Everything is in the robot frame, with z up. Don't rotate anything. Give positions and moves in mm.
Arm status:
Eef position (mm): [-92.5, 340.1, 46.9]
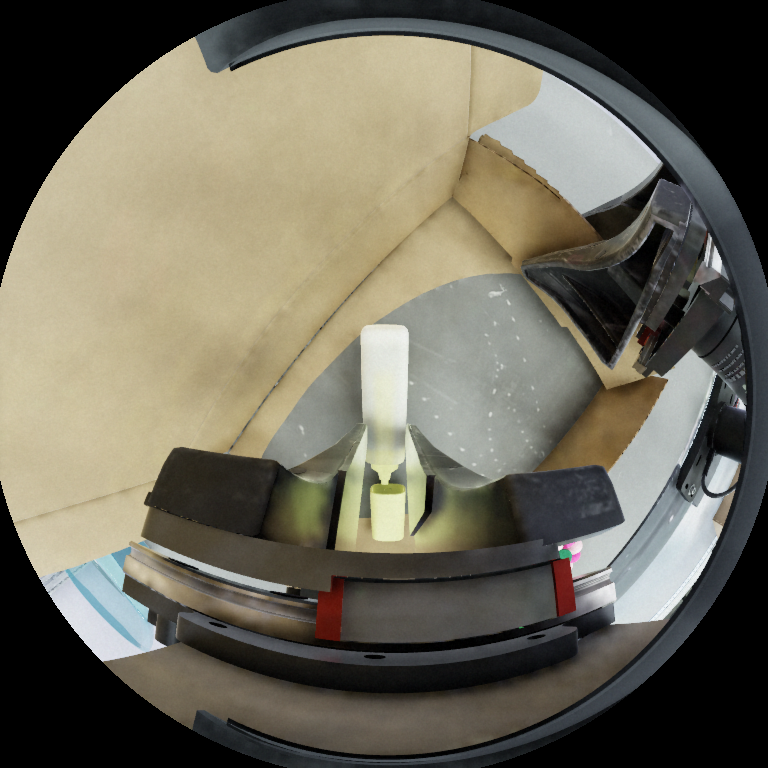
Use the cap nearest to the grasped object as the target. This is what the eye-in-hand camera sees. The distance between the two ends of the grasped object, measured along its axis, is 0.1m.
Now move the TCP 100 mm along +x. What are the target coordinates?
[7.5, 340.1, 46.9]
